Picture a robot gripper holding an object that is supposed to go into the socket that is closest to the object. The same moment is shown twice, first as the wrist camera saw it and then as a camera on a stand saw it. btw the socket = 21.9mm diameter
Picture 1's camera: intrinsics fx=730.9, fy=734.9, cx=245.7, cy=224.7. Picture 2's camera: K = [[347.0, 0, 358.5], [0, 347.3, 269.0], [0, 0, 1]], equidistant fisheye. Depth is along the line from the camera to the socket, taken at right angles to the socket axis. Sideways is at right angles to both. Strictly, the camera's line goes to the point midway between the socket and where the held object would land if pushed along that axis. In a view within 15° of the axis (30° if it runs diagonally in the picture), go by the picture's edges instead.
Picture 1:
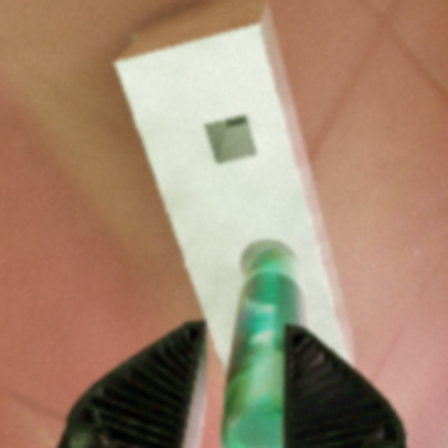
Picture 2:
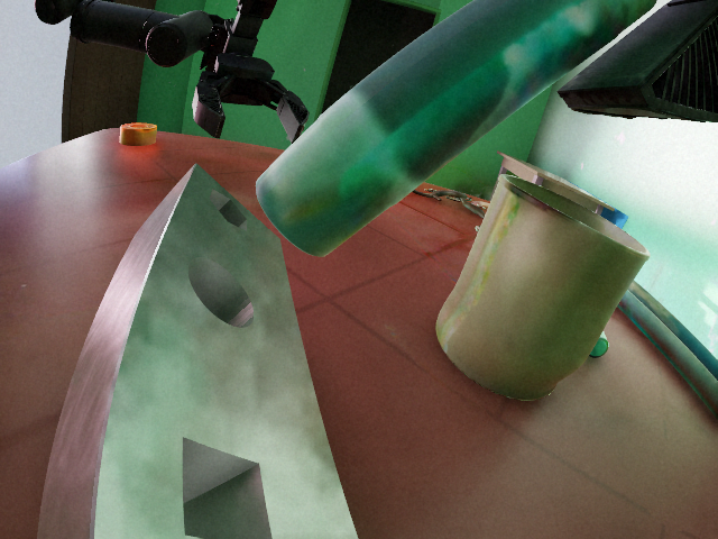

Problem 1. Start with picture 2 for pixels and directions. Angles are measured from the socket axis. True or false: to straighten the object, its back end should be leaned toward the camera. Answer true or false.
false

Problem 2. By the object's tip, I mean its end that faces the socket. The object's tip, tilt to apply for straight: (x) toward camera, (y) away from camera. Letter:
x

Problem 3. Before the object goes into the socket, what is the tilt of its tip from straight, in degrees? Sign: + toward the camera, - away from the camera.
-8°

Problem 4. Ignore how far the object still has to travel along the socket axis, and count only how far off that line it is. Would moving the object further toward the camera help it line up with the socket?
No
